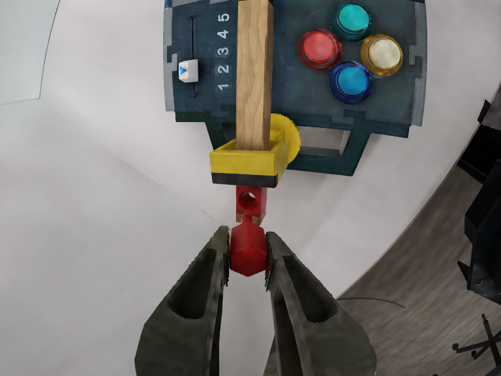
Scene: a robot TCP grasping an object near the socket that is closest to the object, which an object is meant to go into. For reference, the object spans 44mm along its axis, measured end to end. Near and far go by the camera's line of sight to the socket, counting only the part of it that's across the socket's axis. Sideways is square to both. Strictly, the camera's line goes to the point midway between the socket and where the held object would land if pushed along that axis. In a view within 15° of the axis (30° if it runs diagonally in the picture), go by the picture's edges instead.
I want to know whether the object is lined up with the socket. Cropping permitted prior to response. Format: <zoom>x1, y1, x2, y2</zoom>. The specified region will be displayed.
<zoom>200, 150, 300, 250</zoom>
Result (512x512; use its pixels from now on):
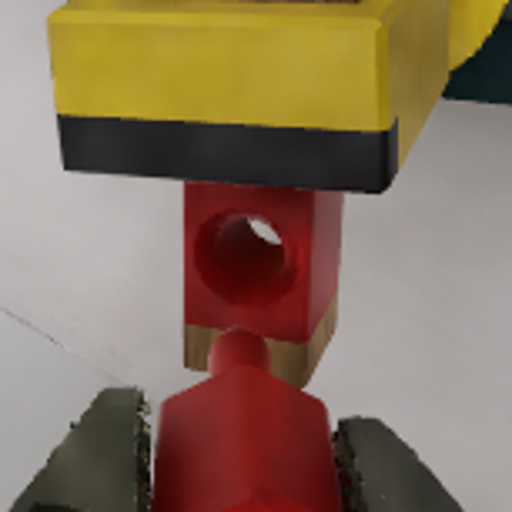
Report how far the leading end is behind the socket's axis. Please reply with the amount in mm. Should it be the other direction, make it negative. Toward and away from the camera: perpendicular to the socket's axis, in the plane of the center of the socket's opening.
6.9
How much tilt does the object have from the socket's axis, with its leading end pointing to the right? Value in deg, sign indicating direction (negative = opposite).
-16
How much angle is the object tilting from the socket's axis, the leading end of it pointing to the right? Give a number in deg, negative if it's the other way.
-16
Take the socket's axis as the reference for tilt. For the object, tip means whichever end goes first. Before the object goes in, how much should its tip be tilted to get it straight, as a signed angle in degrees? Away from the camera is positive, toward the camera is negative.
-11°
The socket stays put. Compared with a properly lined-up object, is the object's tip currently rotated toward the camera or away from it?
The tip is rotated 11° away from the camera.
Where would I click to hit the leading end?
(239, 335)
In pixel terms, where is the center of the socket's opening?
(244, 259)
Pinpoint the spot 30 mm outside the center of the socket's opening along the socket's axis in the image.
(147, 391)
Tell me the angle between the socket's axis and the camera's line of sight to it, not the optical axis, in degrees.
32
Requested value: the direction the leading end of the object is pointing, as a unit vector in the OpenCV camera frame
[-0.03, -0.38, 0.92]
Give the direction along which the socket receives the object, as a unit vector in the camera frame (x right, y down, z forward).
[0.30, -0.38, 0.88]
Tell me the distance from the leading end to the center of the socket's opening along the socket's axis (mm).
3.4
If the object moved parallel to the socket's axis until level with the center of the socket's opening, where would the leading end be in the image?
(248, 321)
